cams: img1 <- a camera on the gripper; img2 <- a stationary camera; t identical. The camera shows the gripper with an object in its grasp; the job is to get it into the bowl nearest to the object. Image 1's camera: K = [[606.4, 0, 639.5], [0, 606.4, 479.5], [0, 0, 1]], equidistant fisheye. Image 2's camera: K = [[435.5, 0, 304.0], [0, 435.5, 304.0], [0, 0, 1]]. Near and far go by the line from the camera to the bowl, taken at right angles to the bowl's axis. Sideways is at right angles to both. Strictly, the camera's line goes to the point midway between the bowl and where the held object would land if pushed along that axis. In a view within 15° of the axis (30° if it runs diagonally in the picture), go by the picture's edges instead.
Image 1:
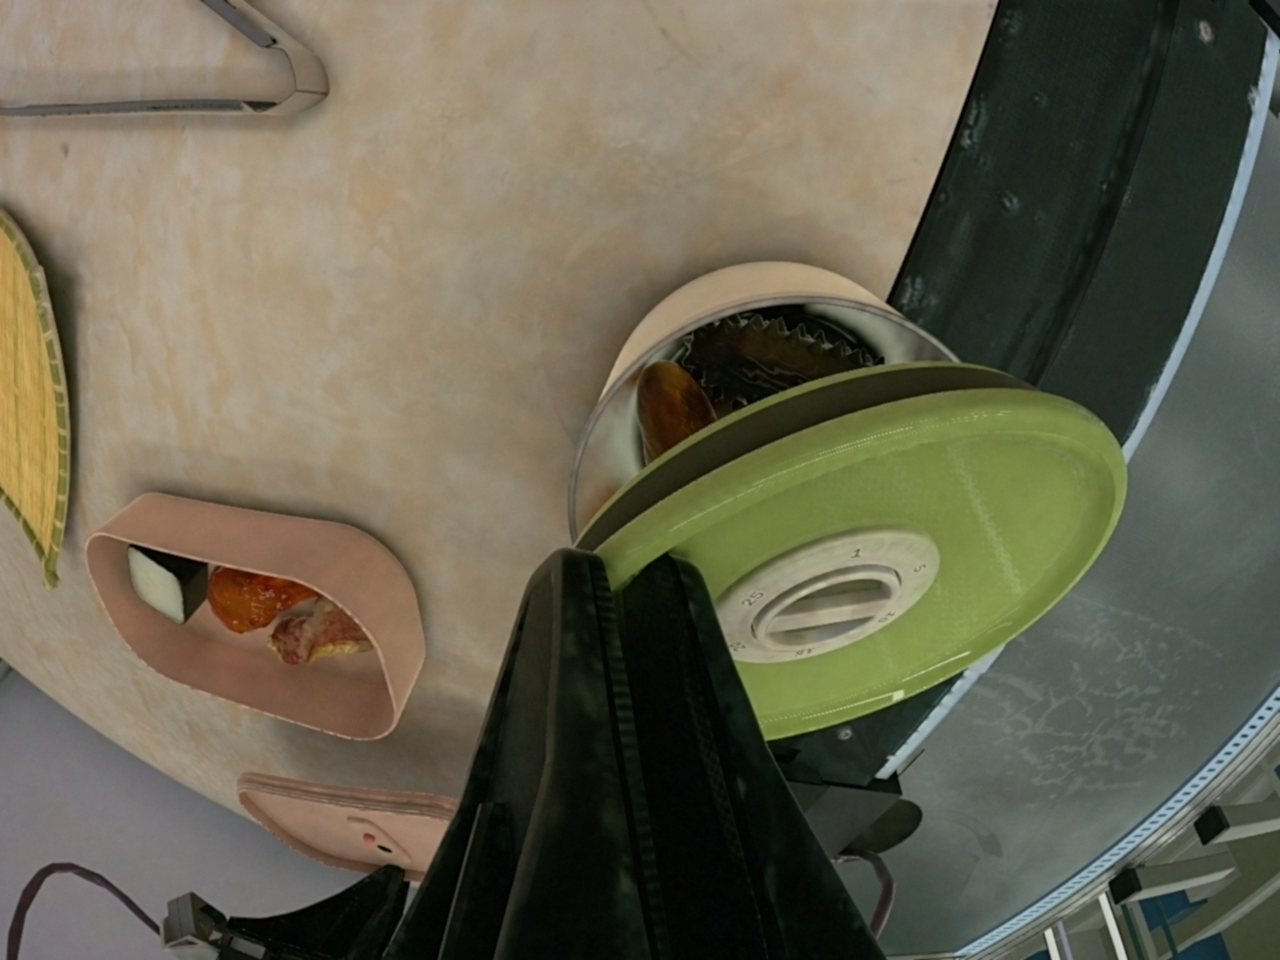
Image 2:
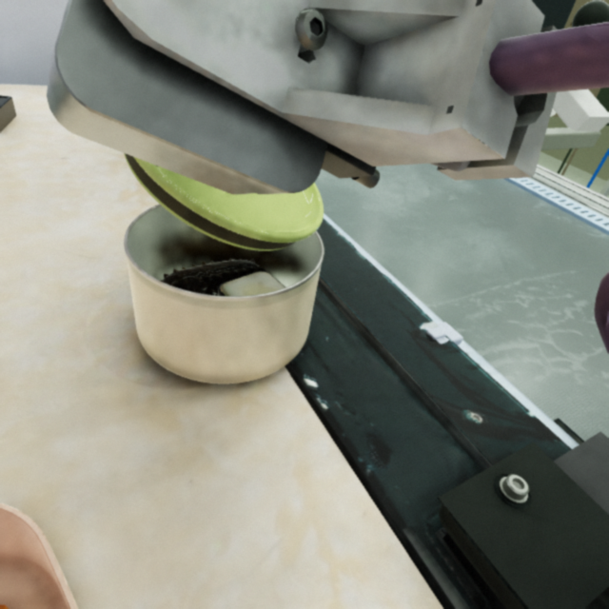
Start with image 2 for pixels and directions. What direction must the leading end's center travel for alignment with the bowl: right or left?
right

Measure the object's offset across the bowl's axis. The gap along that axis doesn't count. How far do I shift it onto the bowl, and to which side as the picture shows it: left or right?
5 mm to the right

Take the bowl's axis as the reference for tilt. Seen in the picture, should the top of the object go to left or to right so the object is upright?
left

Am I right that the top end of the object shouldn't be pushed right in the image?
Yes

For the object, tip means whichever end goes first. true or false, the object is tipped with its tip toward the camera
false

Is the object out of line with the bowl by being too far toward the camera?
No

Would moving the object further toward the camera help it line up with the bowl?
Yes
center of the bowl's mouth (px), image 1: (794, 524)
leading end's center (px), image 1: (829, 573)
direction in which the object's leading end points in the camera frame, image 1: [-0.15, -0.75, 0.64]
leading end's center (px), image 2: (221, 180)
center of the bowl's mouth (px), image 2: (228, 239)
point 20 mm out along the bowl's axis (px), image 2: (229, 208)
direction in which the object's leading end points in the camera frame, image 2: [-0.54, 0.61, 0.58]
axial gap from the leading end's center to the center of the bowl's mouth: 33 mm
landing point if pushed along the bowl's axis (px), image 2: (219, 231)
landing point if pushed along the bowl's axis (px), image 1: (804, 492)

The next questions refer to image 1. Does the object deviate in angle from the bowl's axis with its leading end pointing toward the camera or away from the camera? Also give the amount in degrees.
24° toward

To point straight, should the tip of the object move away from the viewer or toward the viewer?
away
